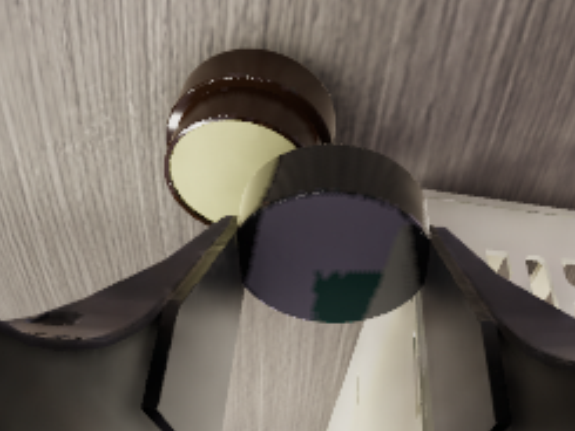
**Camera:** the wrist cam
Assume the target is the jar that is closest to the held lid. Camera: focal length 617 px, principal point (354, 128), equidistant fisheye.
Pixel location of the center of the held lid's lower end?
(333, 216)
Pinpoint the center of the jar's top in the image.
(239, 181)
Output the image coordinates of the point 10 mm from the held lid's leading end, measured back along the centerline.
(332, 247)
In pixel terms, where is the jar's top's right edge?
(318, 194)
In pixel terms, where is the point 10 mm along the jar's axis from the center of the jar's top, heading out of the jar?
(232, 208)
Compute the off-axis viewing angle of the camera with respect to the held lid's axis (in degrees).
45
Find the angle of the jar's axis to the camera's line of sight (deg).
42
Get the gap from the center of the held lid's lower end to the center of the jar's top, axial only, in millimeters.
8.6
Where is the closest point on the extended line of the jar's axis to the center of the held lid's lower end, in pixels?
(233, 204)
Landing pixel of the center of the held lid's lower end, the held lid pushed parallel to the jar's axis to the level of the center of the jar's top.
(335, 193)
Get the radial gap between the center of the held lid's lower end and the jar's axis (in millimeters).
24.4
